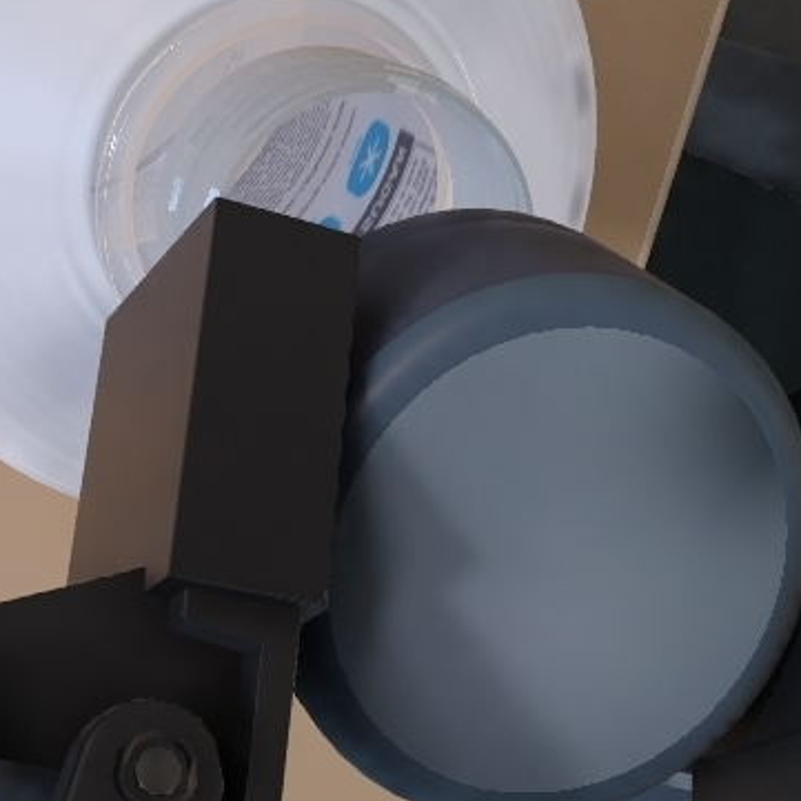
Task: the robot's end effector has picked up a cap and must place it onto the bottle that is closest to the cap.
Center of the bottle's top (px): (371, 250)
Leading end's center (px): (457, 461)
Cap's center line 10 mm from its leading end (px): (514, 516)
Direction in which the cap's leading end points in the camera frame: [-0.30, -0.21, 0.93]
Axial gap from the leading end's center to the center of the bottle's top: 25 mm
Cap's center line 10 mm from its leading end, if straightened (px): (516, 518)
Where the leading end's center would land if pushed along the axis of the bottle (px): (340, 350)
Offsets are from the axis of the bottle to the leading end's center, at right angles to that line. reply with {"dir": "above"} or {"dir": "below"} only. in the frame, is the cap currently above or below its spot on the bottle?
{"dir": "below"}
